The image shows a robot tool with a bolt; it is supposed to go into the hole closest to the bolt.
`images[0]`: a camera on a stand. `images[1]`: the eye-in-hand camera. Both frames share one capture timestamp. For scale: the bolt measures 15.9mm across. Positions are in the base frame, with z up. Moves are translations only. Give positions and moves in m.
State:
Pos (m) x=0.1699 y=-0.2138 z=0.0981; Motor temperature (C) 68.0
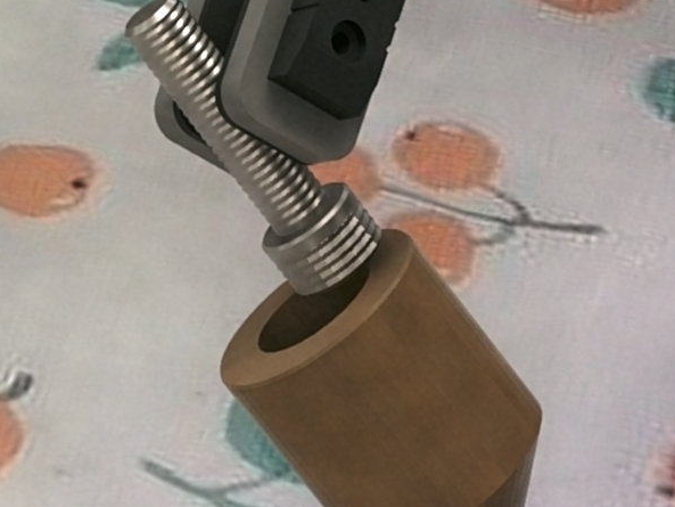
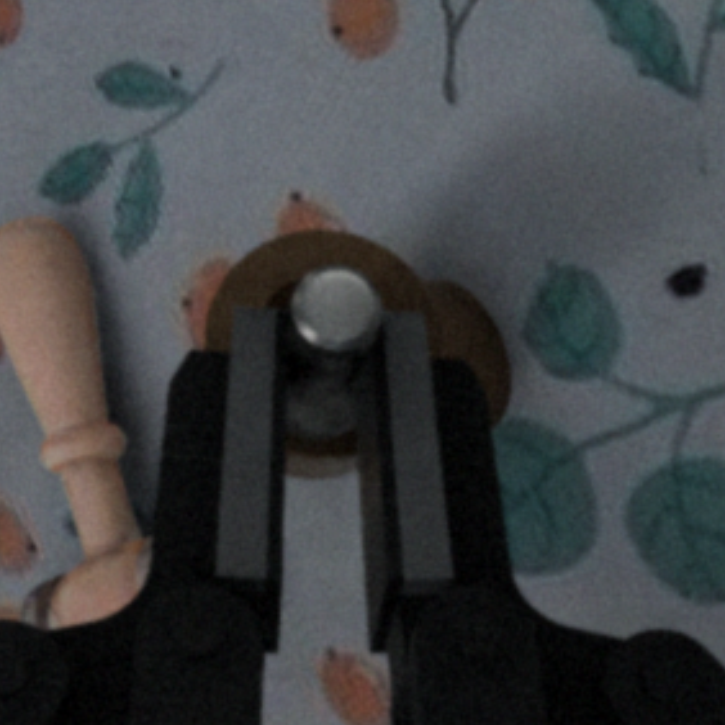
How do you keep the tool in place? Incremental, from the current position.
x=0.0000 y=0.0000 z=0.0000
